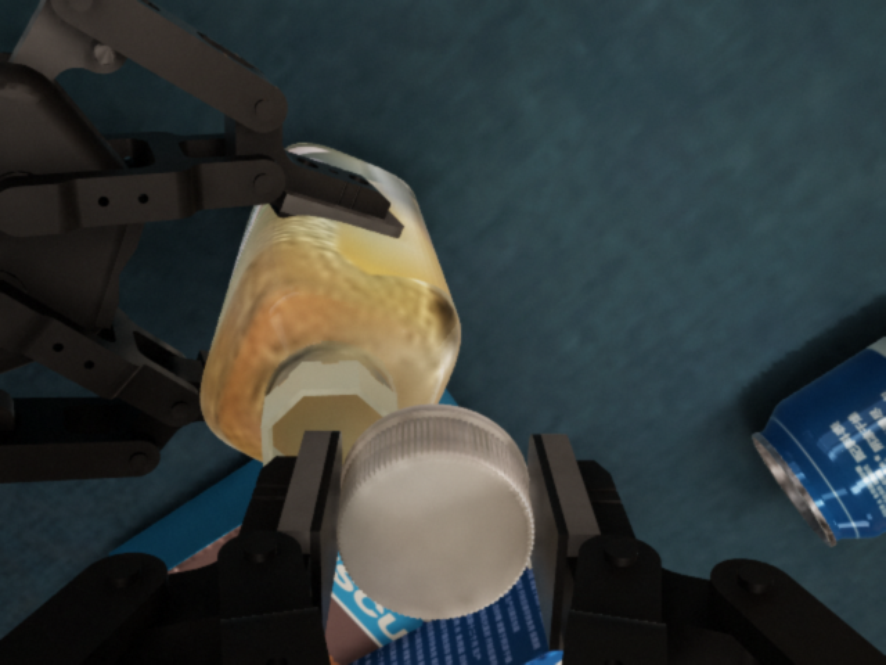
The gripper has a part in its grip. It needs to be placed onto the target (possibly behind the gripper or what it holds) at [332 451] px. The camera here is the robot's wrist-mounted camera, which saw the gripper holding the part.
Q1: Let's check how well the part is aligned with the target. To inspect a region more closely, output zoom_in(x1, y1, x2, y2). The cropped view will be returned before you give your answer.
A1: zoom_in(80, 135, 610, 665)
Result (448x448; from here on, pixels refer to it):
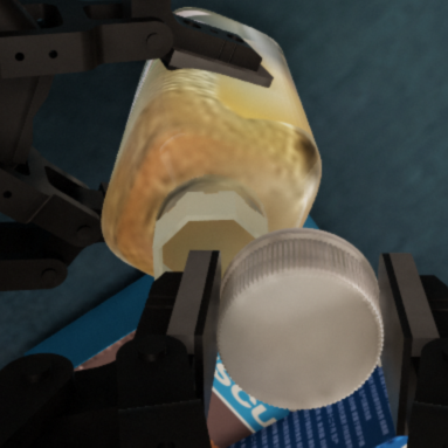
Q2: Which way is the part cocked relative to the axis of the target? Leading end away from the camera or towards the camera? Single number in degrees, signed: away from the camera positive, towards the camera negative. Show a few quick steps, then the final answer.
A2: If it were straight, the part would be seen about 32° from end-on
It's seen about 30° from end-on
Its back end leans 32 - 30 = 2° towards the camera, so its leading end points away from the camera
Final answer: 2
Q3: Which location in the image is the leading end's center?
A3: [299, 299]
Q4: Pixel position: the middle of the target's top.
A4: [213, 267]
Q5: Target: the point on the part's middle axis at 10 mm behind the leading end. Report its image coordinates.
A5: [299, 322]
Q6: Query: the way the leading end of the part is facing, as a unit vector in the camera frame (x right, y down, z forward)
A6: [-0.03, -0.36, 0.93]
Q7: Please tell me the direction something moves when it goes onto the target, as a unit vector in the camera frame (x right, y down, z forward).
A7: [-0.12, -0.37, 0.92]
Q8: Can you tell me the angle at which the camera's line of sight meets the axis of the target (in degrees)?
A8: 29
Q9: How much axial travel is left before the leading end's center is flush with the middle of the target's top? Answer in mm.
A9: 20.2 mm
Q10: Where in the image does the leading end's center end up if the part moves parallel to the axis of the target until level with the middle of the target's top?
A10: [290, 257]
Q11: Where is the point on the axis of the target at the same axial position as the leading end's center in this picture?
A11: [214, 310]
